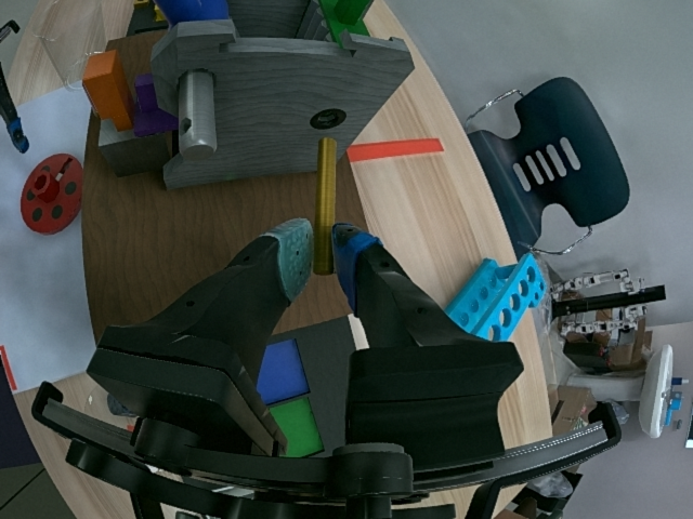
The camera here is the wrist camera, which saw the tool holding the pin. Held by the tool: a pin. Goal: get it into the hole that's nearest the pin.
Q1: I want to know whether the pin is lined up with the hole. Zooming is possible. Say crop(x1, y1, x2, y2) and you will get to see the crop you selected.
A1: crop(250, 80, 400, 230)
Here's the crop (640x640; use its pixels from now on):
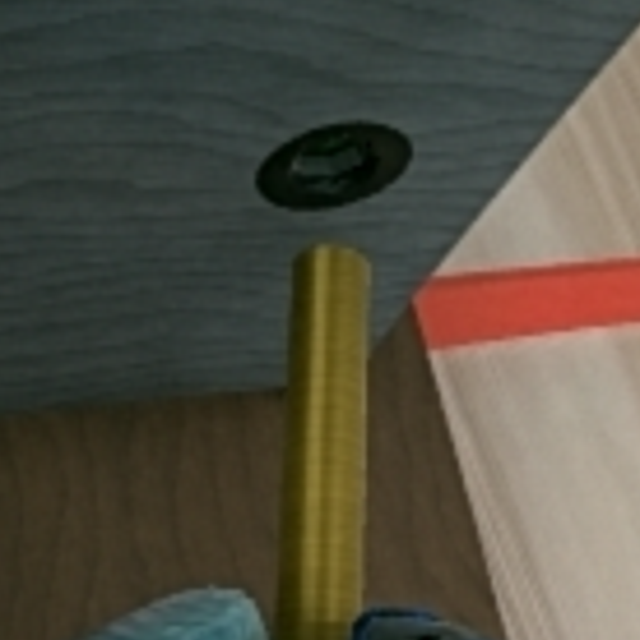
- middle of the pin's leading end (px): (330, 262)
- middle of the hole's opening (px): (334, 166)
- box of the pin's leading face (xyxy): [292, 241, 369, 283]
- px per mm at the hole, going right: 9.0
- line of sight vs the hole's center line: 58°
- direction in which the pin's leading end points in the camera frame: [0.00, -0.98, 0.22]
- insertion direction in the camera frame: [-0.22, -0.97, 0.10]
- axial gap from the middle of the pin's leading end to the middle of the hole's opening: 14.7 mm
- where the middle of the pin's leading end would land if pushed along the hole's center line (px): (303, 151)
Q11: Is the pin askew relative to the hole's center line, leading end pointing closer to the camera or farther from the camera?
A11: farther
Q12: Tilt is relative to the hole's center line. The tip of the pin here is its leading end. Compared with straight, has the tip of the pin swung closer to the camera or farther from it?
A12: farther
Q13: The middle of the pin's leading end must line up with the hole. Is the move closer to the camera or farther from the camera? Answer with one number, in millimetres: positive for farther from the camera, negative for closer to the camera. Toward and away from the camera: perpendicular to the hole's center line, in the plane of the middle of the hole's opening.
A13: 4.7
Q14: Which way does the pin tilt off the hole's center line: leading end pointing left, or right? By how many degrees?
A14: right, 12°
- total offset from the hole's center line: 5.5 mm
